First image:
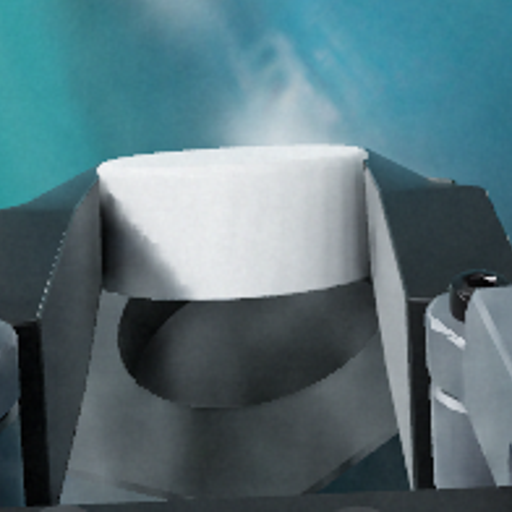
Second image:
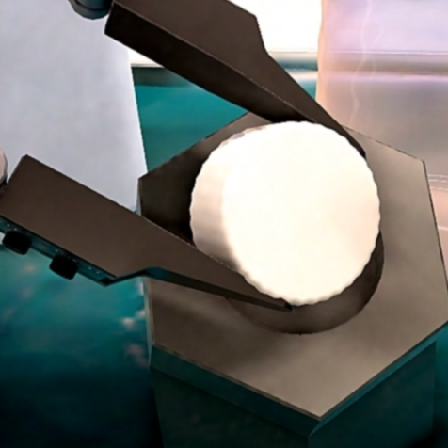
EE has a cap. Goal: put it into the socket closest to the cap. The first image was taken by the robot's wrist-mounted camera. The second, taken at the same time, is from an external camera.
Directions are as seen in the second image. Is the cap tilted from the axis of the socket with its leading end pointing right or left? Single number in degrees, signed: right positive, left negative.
-27

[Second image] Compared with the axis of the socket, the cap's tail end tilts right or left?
right

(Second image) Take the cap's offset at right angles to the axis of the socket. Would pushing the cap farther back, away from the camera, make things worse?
Yes

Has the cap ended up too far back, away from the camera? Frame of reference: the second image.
Yes

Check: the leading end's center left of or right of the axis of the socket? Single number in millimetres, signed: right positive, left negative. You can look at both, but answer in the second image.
-7.8

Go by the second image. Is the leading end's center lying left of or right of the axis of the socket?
left

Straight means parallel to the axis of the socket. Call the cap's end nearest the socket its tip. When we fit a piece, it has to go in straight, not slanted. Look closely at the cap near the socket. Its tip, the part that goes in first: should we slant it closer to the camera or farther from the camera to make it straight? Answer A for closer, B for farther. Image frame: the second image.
A
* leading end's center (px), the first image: [238, 275]
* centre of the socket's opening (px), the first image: [253, 302]
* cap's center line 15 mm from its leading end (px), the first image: [233, 156]
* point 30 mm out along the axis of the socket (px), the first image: [206, 114]
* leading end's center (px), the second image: [269, 213]
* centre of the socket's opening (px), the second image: [296, 247]
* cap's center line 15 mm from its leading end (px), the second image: [305, 212]
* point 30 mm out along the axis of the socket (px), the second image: [319, 192]
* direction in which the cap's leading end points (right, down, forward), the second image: [-0.49, 0.05, 0.87]
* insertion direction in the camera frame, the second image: [-0.15, 0.42, 0.89]
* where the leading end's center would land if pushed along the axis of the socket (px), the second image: [263, 231]
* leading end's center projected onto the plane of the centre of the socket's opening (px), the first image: [255, 341]
